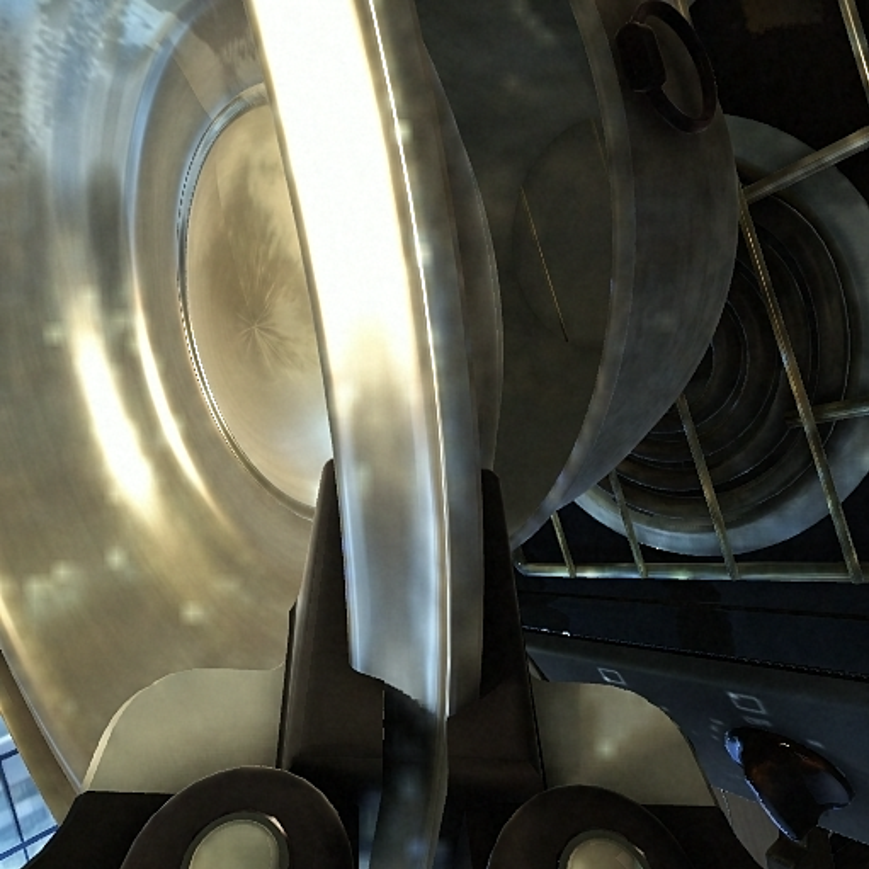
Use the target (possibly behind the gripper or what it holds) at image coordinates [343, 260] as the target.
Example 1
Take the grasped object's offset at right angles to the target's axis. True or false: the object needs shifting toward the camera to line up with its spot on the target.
False
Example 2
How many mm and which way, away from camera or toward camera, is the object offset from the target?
11 mm toward the camera.
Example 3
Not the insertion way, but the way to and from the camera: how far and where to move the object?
11 mm farther from the camera
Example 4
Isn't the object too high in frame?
No
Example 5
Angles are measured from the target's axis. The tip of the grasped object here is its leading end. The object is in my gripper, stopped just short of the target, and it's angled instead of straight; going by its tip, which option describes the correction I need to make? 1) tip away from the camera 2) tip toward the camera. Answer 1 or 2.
2
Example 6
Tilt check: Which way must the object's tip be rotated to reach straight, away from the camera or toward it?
The tip must be rotated 8° toward the camera.
